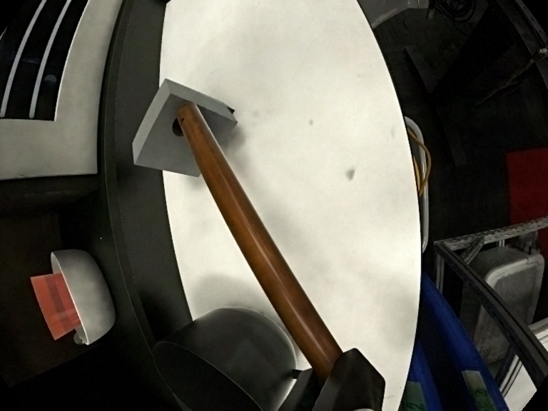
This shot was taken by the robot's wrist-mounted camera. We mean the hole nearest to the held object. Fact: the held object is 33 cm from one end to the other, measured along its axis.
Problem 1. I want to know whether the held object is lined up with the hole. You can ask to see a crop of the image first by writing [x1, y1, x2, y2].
[140, 60, 240, 160]
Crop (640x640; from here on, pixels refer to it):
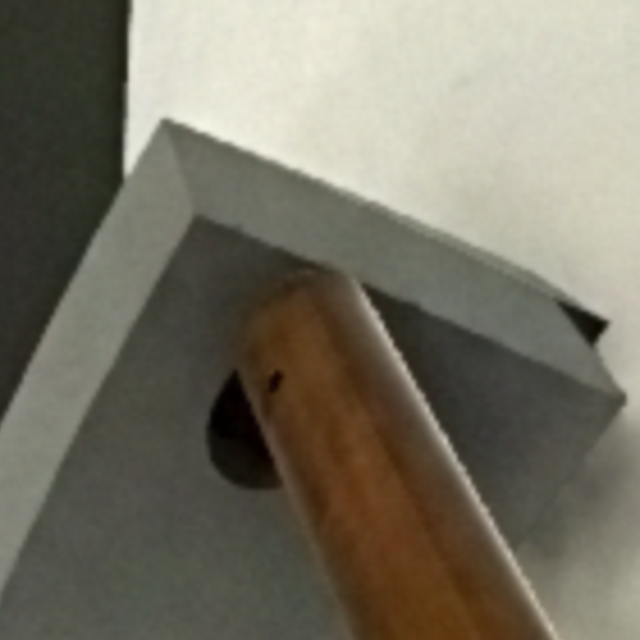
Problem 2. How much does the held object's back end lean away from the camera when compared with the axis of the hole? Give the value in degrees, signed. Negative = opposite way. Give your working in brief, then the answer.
If it were straight, the held object would be seen about 31° from end-on
It's seen about 31° from end-on
Its back end leans 31 - 31 = 0°
Answer: 0
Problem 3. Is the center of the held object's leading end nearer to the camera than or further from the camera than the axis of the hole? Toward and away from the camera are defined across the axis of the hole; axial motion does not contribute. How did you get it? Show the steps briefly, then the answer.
Leading end at (297, 326), hole at (288, 411)
Gap along the axis ≈ 1.4 mm
Pushed straight in, it lands at (294, 320)
Its miss has a component of 80.2 px nearer to the camera
Scale that way ≈ 7.55 px/mm
Offset = 80.2 / 7.55 = 10.6 mm
Answer: Nearer
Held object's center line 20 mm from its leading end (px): (343, 421)
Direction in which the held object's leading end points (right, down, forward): [-0.50, -0.75, 0.44]
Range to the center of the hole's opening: 16.3 cm
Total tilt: 1 degree
